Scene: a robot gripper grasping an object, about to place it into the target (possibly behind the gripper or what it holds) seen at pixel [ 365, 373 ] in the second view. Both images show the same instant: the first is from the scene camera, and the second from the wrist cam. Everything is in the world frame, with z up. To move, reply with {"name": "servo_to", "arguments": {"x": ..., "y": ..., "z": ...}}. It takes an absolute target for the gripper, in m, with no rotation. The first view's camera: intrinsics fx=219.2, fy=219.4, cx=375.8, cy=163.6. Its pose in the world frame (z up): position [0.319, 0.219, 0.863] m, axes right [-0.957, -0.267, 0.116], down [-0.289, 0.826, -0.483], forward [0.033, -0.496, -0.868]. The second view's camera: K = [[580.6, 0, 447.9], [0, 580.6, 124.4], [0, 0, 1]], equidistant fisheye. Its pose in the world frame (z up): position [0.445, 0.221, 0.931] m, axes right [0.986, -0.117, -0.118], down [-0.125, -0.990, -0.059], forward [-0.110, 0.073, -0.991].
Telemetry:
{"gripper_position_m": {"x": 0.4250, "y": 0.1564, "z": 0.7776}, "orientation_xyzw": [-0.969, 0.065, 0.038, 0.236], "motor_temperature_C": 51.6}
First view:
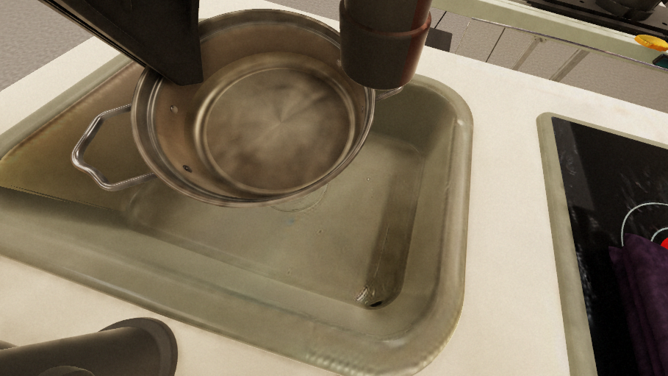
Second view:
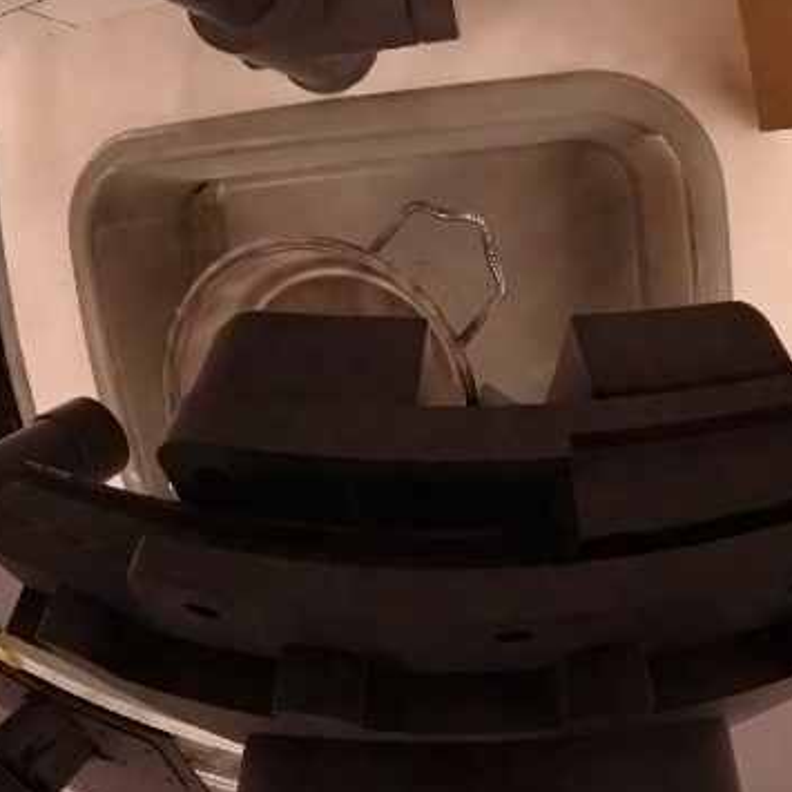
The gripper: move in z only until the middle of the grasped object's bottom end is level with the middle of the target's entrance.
{"name": "servo_to", "arguments": {"x": 0.4250, "y": 0.1564, "z": 0.7705}}
